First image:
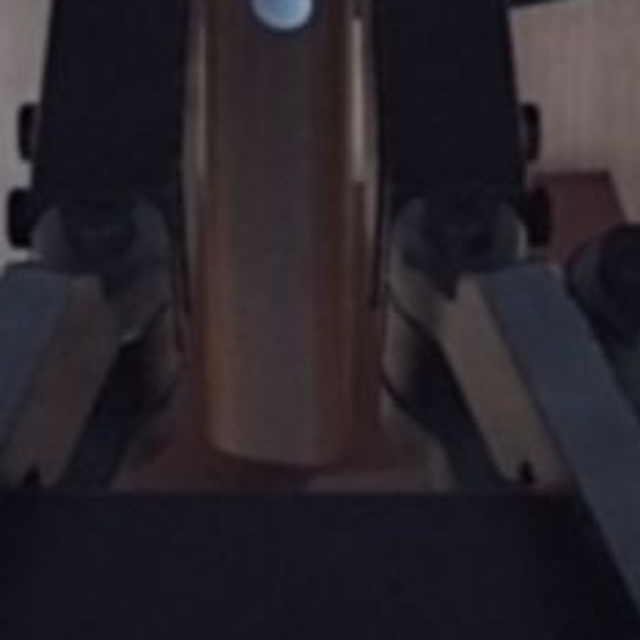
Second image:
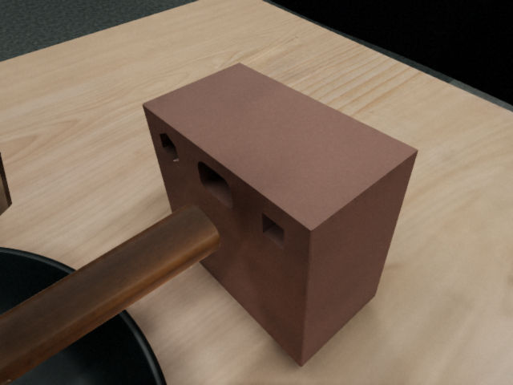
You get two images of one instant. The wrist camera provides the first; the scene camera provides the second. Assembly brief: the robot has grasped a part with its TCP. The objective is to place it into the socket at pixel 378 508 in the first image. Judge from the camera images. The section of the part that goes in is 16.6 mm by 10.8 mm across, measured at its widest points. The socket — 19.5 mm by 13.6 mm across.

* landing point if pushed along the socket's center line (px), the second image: (237,204)
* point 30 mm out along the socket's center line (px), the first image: (385,322)
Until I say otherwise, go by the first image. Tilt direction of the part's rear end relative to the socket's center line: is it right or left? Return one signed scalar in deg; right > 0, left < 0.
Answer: 0
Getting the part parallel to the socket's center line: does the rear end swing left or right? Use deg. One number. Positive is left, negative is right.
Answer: 0
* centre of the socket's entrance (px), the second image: (214,184)
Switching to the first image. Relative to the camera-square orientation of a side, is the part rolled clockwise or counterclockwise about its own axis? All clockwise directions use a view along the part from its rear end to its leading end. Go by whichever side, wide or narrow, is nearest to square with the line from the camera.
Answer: clockwise
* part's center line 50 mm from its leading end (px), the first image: (279,88)
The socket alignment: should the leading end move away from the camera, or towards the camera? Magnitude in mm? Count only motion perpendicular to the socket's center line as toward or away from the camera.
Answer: 0 mm
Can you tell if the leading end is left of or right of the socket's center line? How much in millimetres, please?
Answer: left, 12 mm
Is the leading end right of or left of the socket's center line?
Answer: left
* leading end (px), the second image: (208,223)
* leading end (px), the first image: (280,437)
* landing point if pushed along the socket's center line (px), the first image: (280,507)
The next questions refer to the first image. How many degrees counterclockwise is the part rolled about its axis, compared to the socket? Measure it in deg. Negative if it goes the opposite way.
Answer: -17
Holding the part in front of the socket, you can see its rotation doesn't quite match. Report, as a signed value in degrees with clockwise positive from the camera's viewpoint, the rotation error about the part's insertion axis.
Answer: +17 degrees
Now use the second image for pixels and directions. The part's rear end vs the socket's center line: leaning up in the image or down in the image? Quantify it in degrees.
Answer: 0°
